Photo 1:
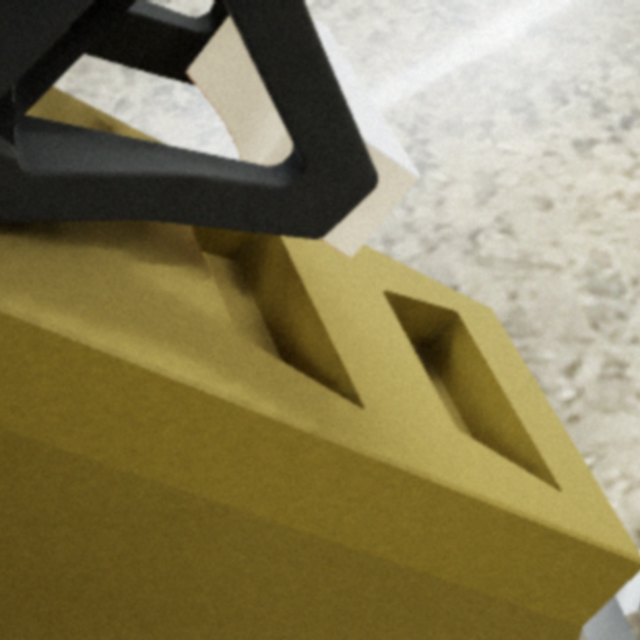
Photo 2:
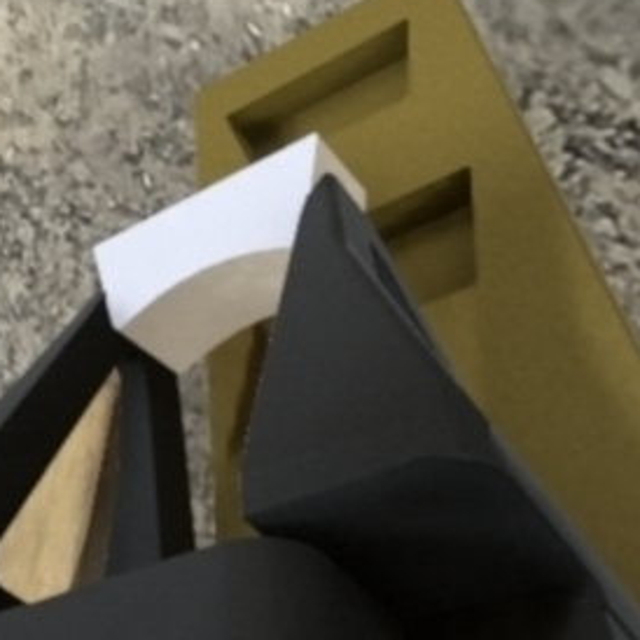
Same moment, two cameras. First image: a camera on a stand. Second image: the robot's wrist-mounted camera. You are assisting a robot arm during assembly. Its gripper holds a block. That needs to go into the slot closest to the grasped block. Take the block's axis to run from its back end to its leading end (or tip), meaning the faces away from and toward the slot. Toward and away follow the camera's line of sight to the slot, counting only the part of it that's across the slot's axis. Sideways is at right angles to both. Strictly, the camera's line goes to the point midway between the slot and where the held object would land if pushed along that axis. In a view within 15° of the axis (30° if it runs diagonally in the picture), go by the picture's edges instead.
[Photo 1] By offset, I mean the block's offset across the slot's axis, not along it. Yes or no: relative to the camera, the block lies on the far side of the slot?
Yes

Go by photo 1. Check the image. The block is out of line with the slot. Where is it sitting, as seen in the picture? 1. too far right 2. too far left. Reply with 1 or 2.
2

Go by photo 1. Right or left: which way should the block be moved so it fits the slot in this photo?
right
